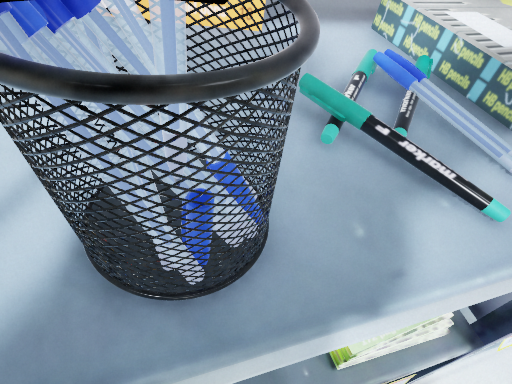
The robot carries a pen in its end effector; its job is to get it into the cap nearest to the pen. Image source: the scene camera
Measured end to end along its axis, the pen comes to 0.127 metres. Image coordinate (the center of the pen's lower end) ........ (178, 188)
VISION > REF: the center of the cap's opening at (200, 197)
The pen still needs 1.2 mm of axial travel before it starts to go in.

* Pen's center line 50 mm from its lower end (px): (169, 35)
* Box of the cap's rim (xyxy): [189, 189, 211, 206]
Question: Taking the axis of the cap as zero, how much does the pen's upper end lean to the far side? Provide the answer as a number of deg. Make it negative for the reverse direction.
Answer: 0.1
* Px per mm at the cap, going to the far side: 2.2
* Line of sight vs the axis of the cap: 41.8°
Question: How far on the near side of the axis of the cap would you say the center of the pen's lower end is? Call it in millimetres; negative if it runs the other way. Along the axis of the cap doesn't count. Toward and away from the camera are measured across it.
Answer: -3
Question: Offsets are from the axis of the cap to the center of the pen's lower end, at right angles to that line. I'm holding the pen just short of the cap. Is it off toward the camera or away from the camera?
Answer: It's off away from the camera.
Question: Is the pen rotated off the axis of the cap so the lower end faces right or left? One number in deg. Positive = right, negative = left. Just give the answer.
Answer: 0.6
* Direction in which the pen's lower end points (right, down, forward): [-0.13, 0.68, 0.72]
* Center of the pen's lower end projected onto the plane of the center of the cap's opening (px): (178, 190)
